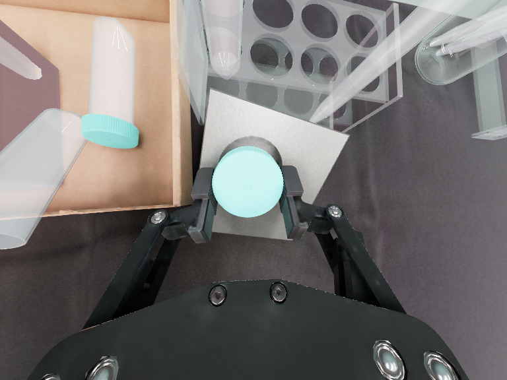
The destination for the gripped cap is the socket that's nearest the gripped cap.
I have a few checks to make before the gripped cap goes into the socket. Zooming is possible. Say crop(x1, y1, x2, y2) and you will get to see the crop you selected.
crop(170, 100, 300, 230)
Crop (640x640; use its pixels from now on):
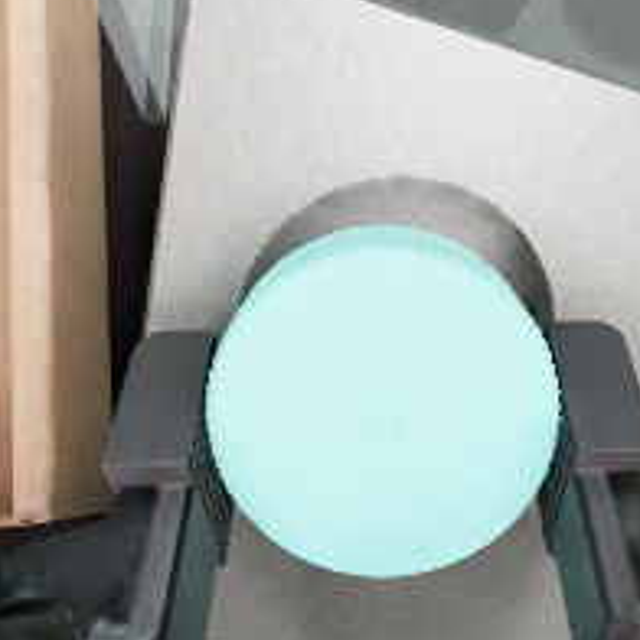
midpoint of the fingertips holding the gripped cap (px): (383, 407)
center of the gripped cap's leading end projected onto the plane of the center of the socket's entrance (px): (373, 348)
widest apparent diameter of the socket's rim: 322 px
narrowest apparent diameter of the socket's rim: 299 px
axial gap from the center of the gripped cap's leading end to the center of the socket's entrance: 12.3 mm
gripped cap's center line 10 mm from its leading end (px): (385, 418)

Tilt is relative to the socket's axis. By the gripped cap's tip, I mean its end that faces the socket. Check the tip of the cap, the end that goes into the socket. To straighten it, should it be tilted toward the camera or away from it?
Toward the camera

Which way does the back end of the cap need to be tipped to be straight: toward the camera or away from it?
The back end needs to be tipped away from the camera.
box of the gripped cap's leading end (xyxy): [224, 226, 540, 528]

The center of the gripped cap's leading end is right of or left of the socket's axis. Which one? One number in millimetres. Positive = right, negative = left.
-3.2

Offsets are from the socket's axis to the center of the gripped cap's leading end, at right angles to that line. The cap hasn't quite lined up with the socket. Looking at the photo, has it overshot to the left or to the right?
It has overshot to the left.
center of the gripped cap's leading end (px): (383, 389)

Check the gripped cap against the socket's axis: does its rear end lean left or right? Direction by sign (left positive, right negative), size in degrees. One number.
3

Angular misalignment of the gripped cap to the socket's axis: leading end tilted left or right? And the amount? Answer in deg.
right, 3°
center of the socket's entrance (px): (398, 343)
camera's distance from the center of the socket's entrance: 9.4 cm
